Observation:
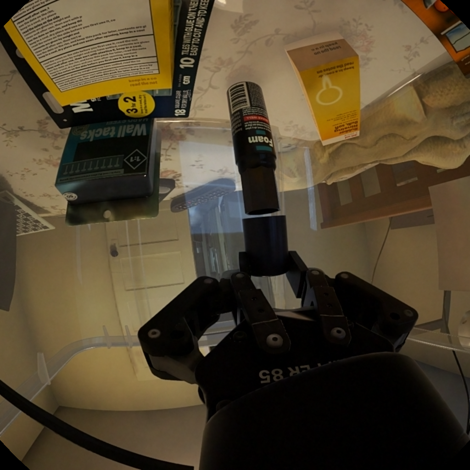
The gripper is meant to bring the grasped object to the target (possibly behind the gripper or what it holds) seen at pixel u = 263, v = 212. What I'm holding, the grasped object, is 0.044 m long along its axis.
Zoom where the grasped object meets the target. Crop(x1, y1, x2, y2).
crop(210, 180, 310, 280)
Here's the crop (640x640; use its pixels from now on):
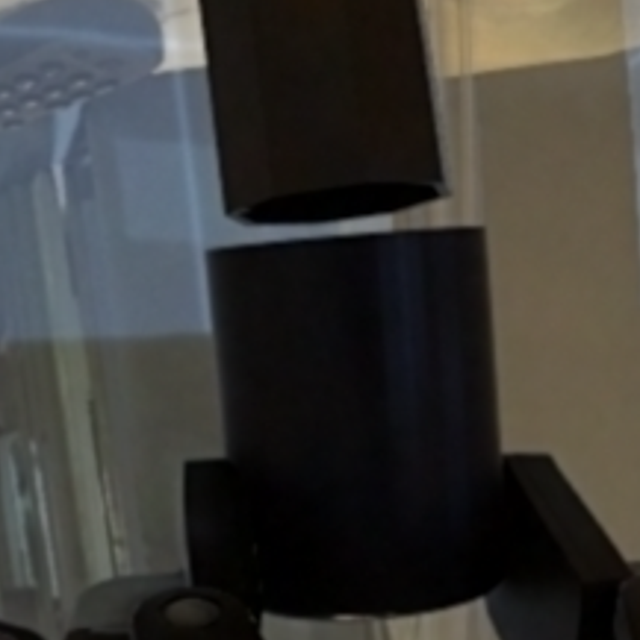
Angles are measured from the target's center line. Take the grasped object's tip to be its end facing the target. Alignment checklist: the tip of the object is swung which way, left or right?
right
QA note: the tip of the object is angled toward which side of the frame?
Right
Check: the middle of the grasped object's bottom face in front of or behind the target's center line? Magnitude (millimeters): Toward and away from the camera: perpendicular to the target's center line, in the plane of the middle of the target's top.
Can't tell exactly from this view: somewhere between 8.0 mm in front and 2.0 mm behind. I'd look again from closer, or from another side.
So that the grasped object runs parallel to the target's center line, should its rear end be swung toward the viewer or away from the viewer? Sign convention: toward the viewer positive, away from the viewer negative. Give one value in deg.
+6
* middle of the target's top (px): (340, 205)
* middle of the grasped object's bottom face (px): (344, 238)
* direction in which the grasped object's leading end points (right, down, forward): [-0.09, -1.00, -0.05]
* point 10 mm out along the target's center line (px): (351, 285)
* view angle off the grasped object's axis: 89 deg
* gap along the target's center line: 4.2 mm
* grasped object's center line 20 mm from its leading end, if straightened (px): (365, 401)
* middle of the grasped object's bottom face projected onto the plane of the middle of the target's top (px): (340, 204)
